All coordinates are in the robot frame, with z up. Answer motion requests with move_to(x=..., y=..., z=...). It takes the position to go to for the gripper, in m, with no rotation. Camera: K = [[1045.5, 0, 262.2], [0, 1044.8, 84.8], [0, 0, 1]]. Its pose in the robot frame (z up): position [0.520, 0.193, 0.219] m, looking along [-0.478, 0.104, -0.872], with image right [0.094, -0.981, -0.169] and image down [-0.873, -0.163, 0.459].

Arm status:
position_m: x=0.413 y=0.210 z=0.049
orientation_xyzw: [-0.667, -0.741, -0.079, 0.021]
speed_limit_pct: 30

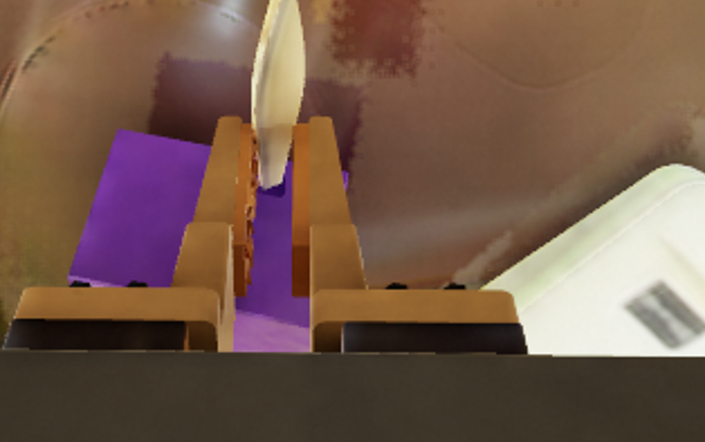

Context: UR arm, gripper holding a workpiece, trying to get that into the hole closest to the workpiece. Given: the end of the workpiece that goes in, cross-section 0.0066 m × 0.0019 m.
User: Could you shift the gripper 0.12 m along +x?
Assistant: move_to(x=0.533, y=0.210, z=0.049)
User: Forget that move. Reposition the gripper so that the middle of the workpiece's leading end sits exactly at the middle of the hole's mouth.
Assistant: move_to(x=0.402, y=0.213, z=0.034)
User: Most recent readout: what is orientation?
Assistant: [-0.667, -0.741, -0.079, 0.021]
